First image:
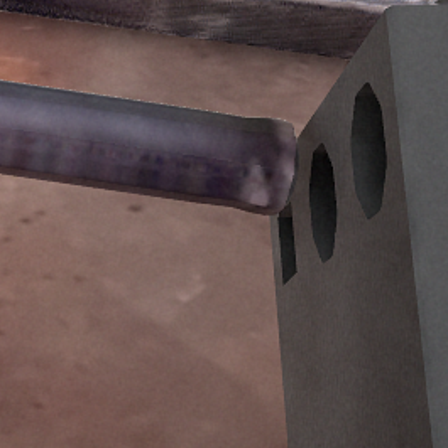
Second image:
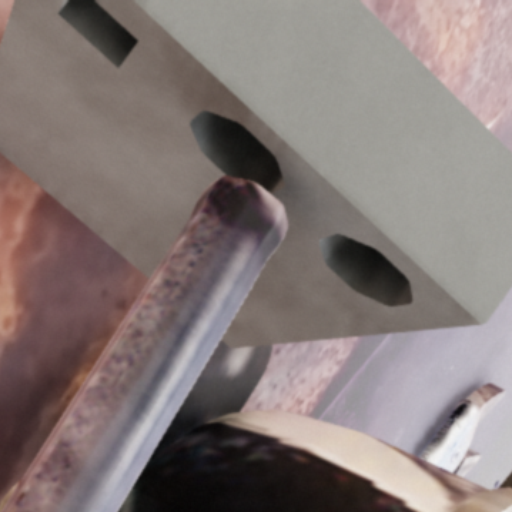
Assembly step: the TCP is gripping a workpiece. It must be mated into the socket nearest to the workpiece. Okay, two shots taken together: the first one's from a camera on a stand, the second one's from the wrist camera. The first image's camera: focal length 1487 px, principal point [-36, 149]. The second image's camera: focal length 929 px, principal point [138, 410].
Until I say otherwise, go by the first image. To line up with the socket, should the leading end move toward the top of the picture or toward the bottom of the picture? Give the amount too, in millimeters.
down, 4.5 mm
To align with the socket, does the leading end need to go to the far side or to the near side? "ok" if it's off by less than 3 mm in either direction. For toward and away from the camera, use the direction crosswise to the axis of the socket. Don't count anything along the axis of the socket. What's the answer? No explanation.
far side
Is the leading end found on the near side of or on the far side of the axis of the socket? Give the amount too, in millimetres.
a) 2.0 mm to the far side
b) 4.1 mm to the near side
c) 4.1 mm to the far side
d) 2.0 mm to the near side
b
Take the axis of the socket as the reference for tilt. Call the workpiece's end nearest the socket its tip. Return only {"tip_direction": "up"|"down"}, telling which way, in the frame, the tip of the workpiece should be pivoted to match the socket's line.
{"tip_direction": "up"}
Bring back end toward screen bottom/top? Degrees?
Toward screen bottom, 10°
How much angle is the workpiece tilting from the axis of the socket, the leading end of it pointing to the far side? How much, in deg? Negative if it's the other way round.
1
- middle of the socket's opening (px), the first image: [322, 203]
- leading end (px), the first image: [291, 170]
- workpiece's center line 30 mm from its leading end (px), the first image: [67, 137]
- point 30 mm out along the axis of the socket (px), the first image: [100, 208]
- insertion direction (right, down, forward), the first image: [1.00, -0.03, -0.01]
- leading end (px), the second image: [252, 200]
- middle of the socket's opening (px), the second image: [236, 154]
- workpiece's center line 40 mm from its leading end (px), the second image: [101, 443]
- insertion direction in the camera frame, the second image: [0.60, -0.79, 0.13]
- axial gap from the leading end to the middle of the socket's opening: 4.9 mm
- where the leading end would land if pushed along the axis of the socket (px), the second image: [272, 173]
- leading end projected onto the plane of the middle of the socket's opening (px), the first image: [328, 169]
